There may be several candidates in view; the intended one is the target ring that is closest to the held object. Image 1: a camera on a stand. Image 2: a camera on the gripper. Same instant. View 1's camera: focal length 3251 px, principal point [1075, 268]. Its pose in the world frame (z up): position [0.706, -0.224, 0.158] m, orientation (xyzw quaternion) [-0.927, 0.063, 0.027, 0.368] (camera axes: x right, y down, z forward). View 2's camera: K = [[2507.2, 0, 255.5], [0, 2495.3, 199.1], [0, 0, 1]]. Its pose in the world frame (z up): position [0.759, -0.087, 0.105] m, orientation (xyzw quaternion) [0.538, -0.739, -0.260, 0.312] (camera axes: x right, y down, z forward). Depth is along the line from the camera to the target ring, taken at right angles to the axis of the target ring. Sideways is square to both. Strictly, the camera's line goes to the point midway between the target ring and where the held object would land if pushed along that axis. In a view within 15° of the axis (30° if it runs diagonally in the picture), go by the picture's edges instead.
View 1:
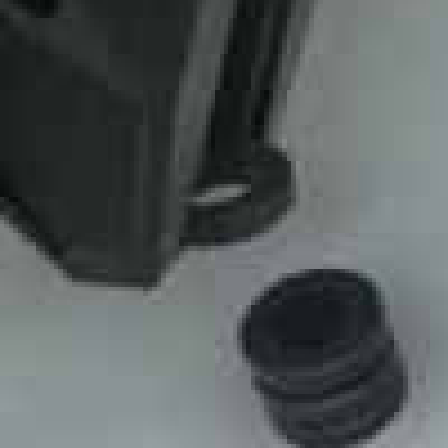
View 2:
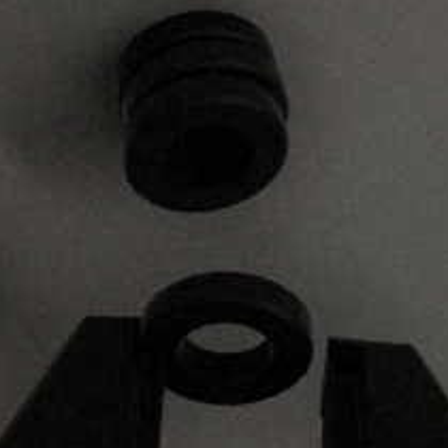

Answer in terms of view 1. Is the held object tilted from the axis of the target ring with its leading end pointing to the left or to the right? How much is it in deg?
left, 6 deg
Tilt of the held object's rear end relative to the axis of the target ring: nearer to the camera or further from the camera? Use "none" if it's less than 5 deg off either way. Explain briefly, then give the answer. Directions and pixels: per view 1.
Leading end at [223, 207]
10 mm back along its center line: [185, 72]
If it were straight, that would be at [175, 92]
The difference has a component of 17.7 px further from the camera
At about 10.63 px/mm, that's 17.7 / 10.63 = 1.7 mm
Its rear end leans asin(1.7 / 10) = 10° that way, so its leading end points nearer to the camera
So: further
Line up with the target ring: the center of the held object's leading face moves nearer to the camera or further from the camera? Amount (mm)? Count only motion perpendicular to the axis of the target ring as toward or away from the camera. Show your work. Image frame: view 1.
View 1: leading end at [223, 207], target ring at [310, 318]
View 2: leading end at [226, 324], target ring at [207, 158]
Let g be the gap along the axis, d the offset away from view 1's camera, and s the offset to the right in view 1
s ≈ -2.4 mm
In view 1 it looks 8.5 mm out along the axis: 0.72 g + 0.7 d + 0.01 s = 8.5
In view 2 it looks -1.1 mm across the axis (right is positive): -0.91 d - 0.41 s = -1.1
Solving: g = 9.6 mm, d = 2.3 mm
So: nearer, 2.3 mm
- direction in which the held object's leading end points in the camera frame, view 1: [0.08, 0.81, 0.58]
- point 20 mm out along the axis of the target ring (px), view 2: [273, 434]
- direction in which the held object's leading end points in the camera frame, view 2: [0.01, -0.74, 0.68]
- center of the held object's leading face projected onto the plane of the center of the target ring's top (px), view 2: [197, 199]
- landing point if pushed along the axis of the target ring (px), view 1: [265, 309]
